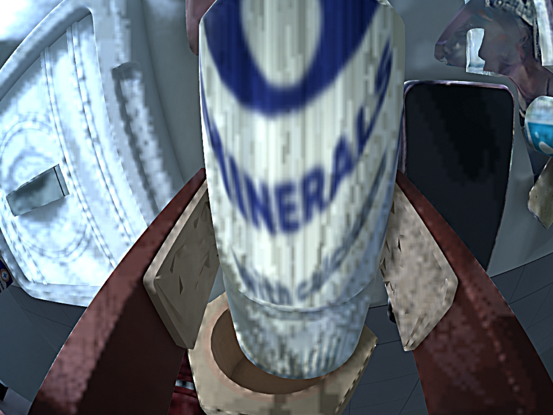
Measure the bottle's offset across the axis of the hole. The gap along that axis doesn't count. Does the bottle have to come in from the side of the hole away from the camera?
Yes
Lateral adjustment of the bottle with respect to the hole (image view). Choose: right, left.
Left
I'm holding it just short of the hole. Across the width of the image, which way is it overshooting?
To the right.
